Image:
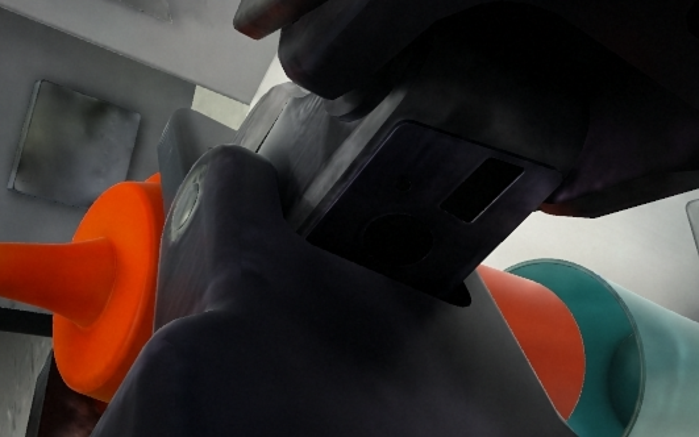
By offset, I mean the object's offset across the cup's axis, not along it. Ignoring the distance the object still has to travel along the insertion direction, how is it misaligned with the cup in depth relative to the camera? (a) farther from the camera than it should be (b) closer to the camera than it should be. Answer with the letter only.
b

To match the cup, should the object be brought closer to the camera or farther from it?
Farther

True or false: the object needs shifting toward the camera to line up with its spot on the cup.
False
